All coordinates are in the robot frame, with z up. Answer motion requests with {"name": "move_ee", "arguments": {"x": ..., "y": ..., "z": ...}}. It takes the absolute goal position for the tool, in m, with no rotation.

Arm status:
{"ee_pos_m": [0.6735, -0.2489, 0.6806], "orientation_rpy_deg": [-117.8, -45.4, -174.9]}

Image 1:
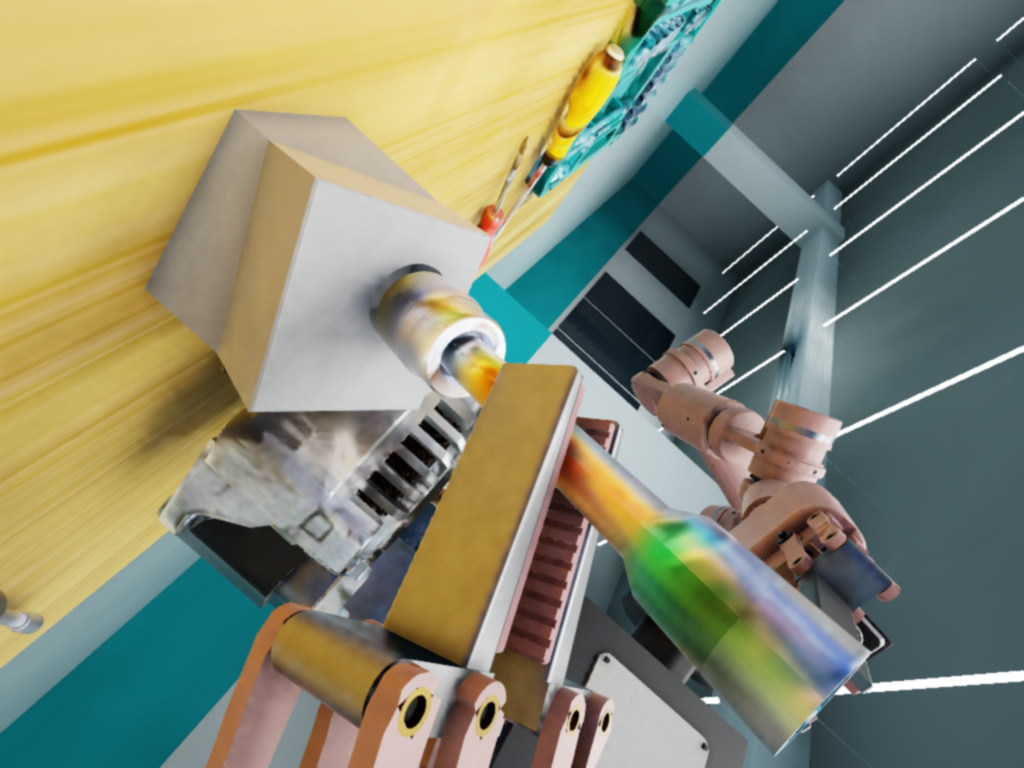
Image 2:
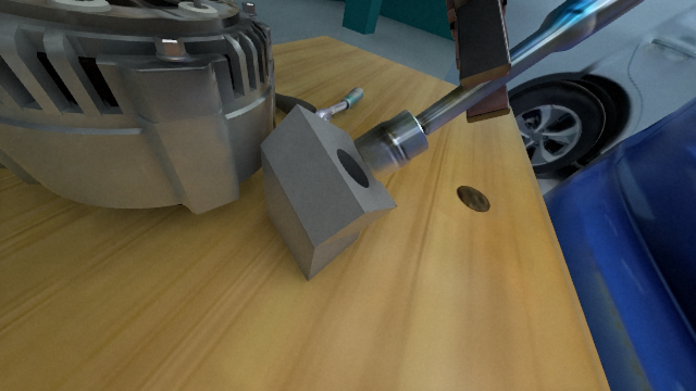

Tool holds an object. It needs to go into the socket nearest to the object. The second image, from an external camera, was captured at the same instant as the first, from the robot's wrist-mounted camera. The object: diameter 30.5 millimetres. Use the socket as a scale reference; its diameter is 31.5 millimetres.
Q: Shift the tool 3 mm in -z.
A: {"name": "move_ee", "arguments": {"x": 0.6735, "y": -0.2489, "z": 0.6776}}
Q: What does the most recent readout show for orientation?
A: [-117.8, -45.4, -174.9]
